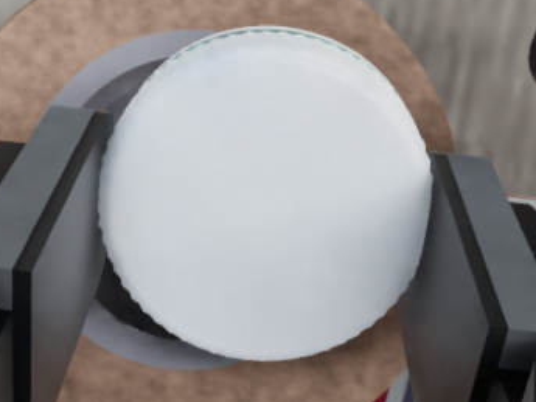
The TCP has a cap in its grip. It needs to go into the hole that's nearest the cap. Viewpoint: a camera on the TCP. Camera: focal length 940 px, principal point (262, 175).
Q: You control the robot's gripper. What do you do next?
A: Swing the cap's tail end 29° up in the image, pivoting on its leading end. Move the cap 10.3 mm left. Then push it straight in.
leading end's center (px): (267, 178)
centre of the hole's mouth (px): (192, 193)
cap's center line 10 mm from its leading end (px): (266, 205)
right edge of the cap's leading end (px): (421, 178)
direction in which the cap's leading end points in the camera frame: [0.02, -0.30, 0.95]
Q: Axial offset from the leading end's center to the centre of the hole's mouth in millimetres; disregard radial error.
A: Can't tell exactly when looking along the axis: about 5 to 19 mm. A side view would help.
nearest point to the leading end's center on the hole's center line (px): (184, 176)
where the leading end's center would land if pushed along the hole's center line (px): (267, 195)
